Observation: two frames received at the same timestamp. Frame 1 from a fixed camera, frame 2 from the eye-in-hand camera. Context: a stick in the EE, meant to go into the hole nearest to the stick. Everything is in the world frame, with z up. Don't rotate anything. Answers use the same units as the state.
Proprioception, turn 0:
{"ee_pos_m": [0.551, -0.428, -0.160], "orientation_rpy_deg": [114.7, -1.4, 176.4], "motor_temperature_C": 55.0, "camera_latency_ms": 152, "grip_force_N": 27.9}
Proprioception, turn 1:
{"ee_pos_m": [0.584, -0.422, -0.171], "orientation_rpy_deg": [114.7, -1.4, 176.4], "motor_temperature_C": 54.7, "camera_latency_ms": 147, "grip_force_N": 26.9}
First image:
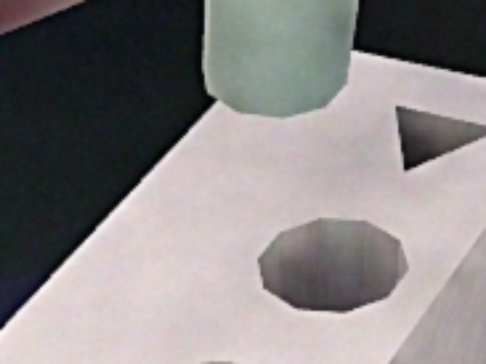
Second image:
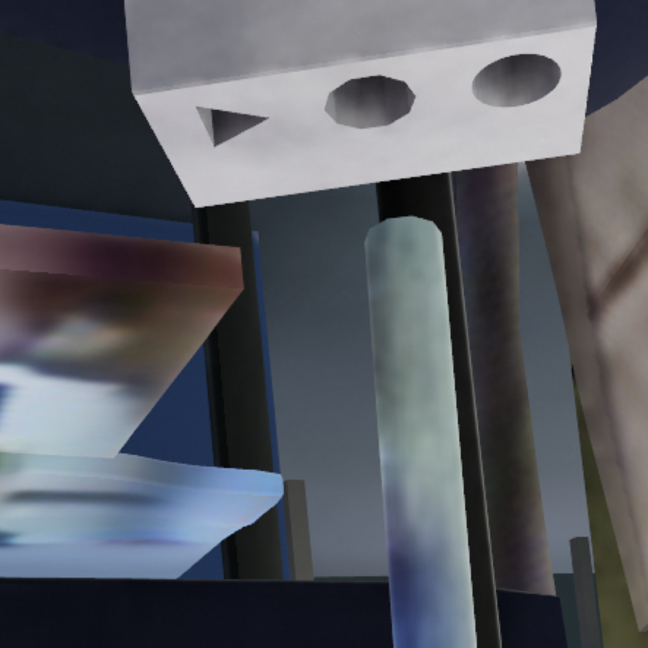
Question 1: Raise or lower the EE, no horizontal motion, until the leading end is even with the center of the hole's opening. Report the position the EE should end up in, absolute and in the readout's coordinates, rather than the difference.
[0.584, -0.422, -0.192]
